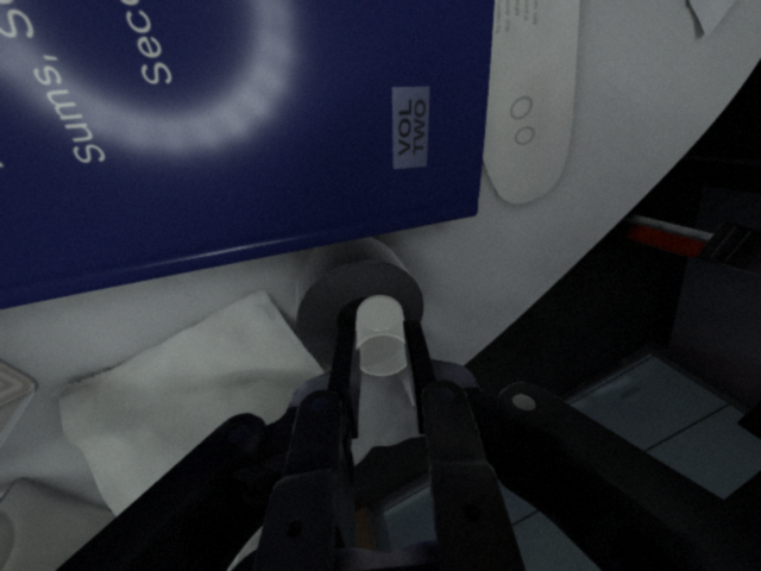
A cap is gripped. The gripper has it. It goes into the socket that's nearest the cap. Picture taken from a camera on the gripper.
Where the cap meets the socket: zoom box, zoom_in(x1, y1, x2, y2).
zoom_in(330, 240, 470, 380)
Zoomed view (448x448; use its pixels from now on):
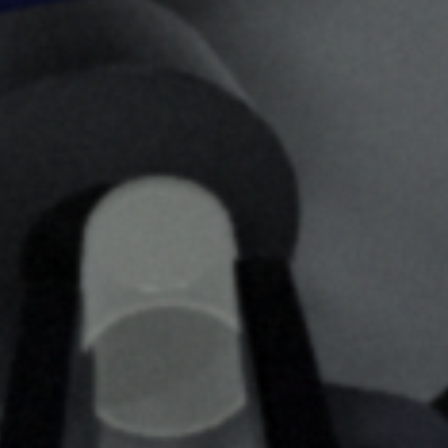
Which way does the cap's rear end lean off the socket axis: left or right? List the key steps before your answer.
Leading end at [158, 235]
20 mm back along its center line: [163, 324]
If it were straight, that would be at [195, 318]
The difference has a component of 31.7 px left
At about 7.42 px/mm, that's 31.7 / 7.42 = 4.3 mm
Its rear end leans asin(4.3 / 20) = 12° that way, so its leading end points right
Final answer: Left
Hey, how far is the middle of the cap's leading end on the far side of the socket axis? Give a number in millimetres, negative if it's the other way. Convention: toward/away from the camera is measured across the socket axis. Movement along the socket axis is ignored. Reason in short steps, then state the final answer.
Leading end at [158, 235], socket at [106, 258]
Gap along the axis ≈ 5.4 mm
Pushed straight in, it lands at [149, 216]
Its miss has a component of 22.4 px toward the camera
Scale that way ≈ 5.0 px/mm
Offset = 22.4 / 5.0 = 4.5 mm
Final answer: -4.5
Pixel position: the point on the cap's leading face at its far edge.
[178, 290]
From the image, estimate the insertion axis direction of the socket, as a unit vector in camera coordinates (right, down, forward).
[-0.25, -0.48, 0.84]
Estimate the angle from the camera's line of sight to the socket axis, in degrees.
38 degrees
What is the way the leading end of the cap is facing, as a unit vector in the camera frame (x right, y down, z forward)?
[-0.04, -0.51, 0.86]
